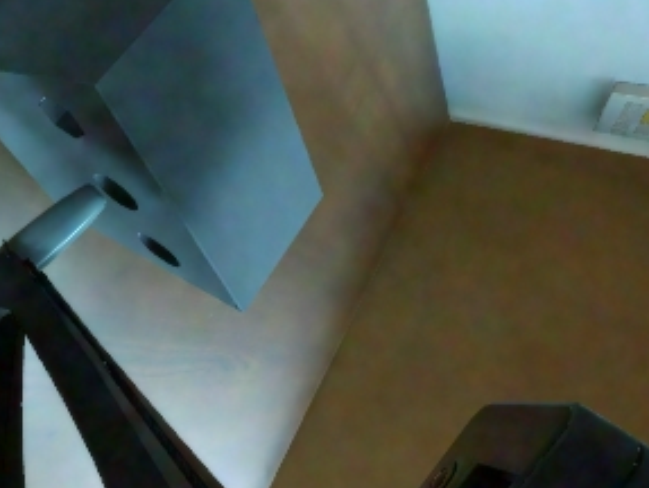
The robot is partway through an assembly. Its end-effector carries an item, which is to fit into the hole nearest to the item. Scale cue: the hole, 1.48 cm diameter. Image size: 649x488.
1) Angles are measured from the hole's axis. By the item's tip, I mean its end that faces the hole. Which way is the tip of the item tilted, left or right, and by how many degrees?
Right, 9 degrees

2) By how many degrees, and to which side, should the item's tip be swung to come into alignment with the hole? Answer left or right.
9 degrees, left

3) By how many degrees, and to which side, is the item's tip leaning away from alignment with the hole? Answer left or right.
9 degrees, right

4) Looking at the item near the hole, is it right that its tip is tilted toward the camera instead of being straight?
Yes

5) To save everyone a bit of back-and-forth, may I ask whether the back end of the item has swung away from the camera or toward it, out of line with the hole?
Away

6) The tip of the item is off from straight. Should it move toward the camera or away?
away

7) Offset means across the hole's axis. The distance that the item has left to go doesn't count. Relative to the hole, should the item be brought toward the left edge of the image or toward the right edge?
It should be brought toward the right edge.

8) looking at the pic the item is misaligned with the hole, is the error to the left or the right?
to the left

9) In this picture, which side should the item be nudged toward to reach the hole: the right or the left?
It should be nudged toward the right.
